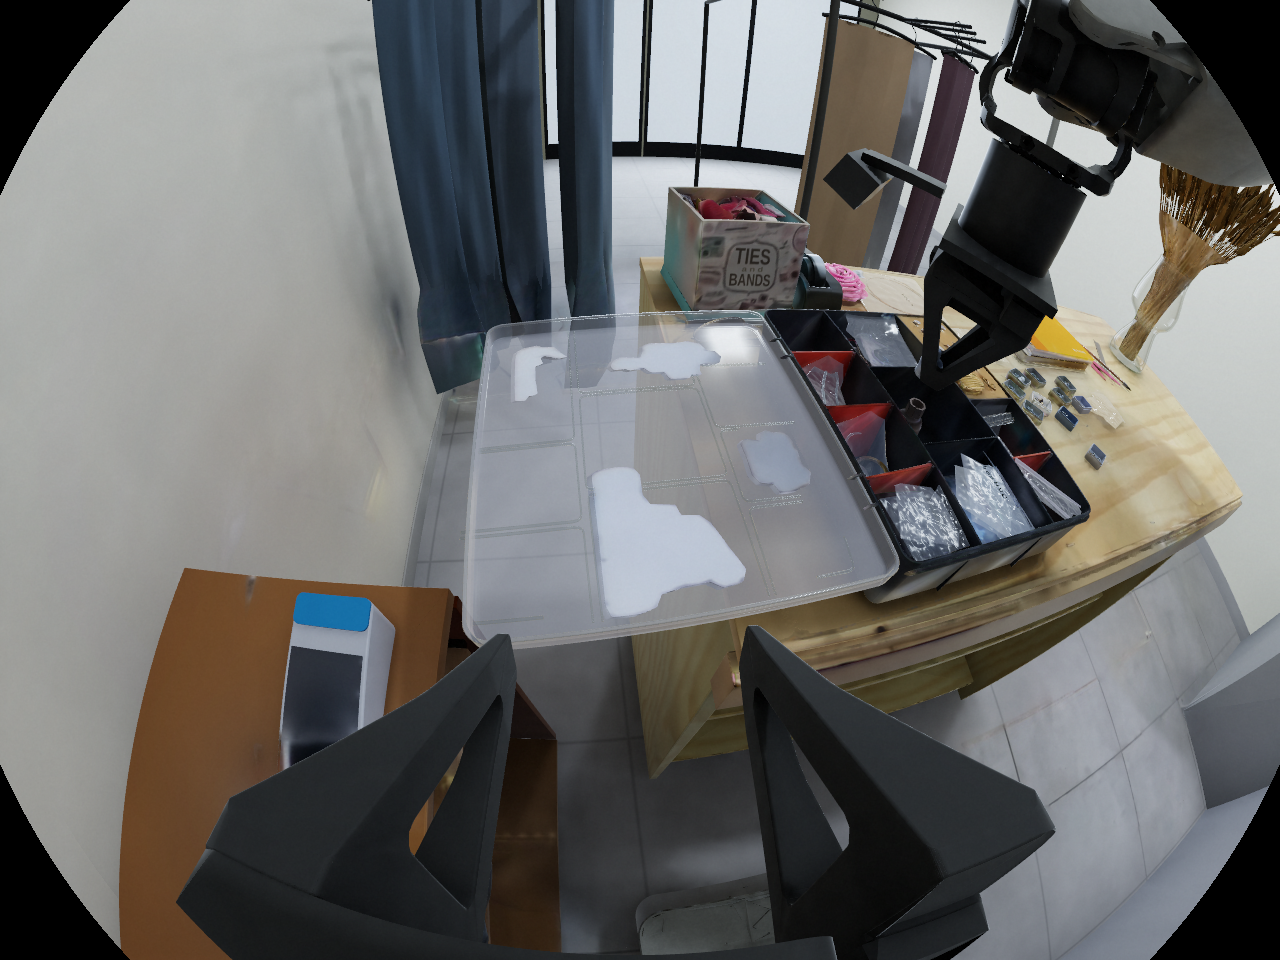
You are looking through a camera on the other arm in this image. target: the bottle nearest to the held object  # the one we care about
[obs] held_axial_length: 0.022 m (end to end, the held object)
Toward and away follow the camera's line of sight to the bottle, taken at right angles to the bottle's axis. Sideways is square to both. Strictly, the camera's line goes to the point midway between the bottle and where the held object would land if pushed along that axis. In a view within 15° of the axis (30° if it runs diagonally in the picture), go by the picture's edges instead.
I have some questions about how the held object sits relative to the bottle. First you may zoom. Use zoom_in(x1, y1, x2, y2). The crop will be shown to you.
zoom_in(880, 330, 980, 430)
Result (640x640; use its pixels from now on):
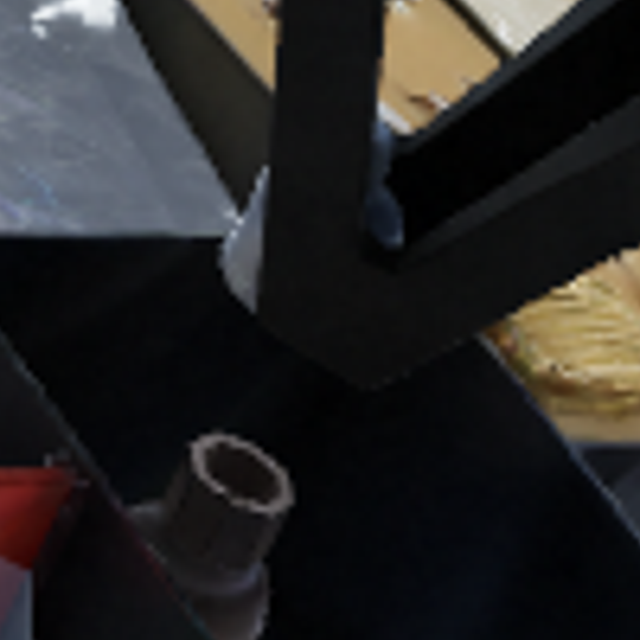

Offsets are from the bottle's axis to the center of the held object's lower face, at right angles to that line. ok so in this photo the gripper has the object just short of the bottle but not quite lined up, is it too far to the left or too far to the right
too far to the left

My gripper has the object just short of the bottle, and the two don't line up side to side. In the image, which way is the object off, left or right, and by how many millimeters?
Left, 4.0 mm

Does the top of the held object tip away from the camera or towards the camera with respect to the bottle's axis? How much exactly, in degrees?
Towards, 4°

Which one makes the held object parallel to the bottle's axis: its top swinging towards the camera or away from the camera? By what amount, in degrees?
Away, 4°

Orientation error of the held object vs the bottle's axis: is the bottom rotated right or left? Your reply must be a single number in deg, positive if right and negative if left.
1

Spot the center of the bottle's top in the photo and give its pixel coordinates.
(241, 473)

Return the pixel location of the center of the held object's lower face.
(293, 289)

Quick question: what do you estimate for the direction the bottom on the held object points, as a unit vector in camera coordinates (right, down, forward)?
[0.02, 0.60, 0.80]

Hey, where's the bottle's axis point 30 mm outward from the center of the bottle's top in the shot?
(353, 253)

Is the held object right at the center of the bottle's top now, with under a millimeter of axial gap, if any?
No

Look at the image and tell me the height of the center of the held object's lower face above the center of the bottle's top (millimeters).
22.0 mm

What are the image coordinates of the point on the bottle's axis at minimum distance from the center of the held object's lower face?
(323, 313)

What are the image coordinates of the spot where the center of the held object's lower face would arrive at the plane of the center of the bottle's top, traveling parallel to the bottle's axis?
(213, 448)
